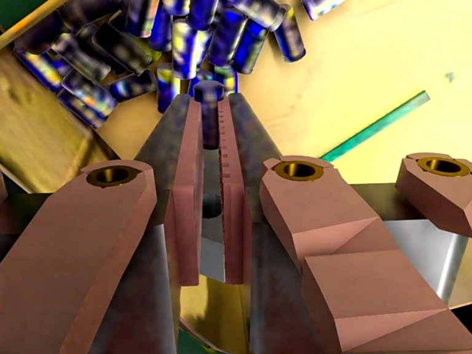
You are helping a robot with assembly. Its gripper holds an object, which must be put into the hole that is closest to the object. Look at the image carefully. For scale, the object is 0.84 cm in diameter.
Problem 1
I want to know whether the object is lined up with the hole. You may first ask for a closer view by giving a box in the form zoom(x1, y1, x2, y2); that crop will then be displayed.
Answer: zoom(90, 40, 330, 280)
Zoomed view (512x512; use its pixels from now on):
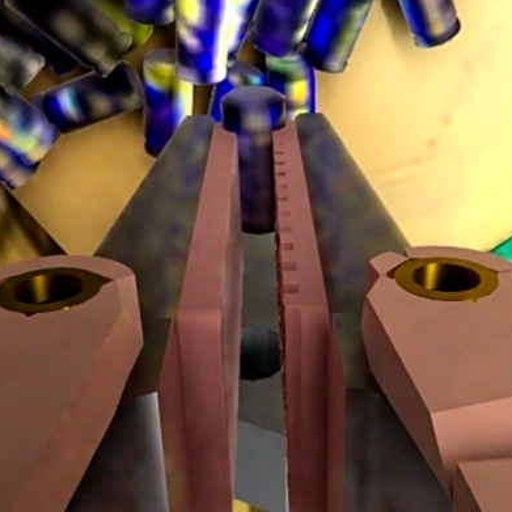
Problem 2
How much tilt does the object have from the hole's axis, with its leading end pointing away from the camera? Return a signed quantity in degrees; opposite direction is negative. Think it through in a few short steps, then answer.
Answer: If it were straight, the object would be seen about 53° from end-on
It's seen about 63° from end-on
Its rear end leans 63 - 53 = 10° farther from the camera, so its leading end points closer to the camera
Answer: -10
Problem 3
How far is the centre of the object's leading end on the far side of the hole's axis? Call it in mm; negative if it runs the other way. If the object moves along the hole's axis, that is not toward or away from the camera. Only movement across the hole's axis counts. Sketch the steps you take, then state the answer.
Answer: Leading end at (259, 223), hole at (252, 352)
Gap along the axis ≈ 27.3 mm
Pushed straight in, it lands at (264, 359)
Its miss has a component of 7.1 px closer to the camera
Scale that way ≈ 4.51 px/mm
Offset = 7.1 / 4.51 = 1.6 mm
Answer: -1.6
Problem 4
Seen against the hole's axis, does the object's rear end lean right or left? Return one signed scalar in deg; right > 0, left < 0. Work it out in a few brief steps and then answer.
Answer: Leading end at (259, 223)
10 mm back along its center line: (255, 155)
If it were straight, that would be at (256, 162)
The difference has a component of 0.7 px left
At about 7.66 px/mm, that's 0.7 / 7.66 = 0.1 mm
Its rear end leans asin(0.1 / 10) = 1° that way, so its leading end points right
Answer: -1
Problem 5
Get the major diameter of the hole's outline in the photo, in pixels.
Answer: 74 px
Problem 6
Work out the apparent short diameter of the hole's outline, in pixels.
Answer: 53 px
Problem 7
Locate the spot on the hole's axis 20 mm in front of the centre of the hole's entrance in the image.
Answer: (247, 257)
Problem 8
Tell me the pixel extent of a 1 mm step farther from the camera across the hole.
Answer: 4.5
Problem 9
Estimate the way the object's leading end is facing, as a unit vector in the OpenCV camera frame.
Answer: [0.01, 0.85, 0.53]
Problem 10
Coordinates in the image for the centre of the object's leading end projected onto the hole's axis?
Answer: (244, 217)
